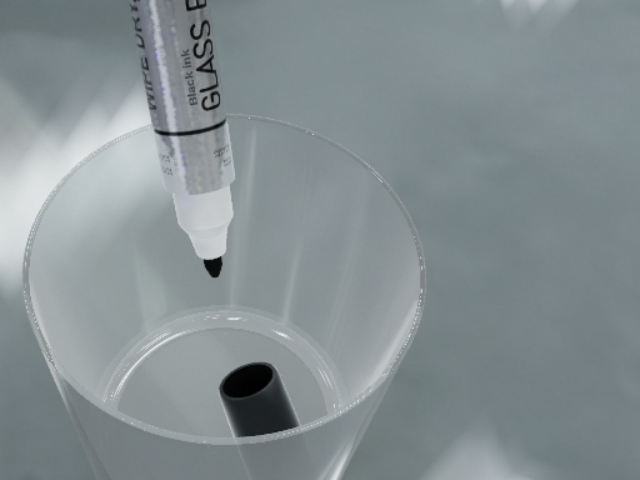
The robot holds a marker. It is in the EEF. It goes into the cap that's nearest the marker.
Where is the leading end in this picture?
(215, 277)
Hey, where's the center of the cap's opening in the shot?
(247, 380)
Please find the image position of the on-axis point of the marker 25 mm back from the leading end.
(199, 177)
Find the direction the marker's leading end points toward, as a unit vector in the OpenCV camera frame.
[0.08, 0.89, 0.44]
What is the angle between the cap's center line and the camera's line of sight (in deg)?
57.4
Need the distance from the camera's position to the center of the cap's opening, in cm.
19.2 cm
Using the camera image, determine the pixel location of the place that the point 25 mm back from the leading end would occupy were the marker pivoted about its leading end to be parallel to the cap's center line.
(178, 180)
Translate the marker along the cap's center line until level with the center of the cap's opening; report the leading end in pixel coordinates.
(256, 383)
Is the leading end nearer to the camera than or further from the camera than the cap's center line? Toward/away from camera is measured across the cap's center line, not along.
nearer
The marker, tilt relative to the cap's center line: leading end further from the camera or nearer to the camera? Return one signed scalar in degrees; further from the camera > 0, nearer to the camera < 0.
4.1
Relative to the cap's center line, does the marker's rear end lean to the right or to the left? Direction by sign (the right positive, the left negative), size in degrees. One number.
10.0
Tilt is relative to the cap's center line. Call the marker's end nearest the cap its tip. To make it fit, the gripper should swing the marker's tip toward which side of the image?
Right
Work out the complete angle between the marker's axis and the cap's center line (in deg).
10.8
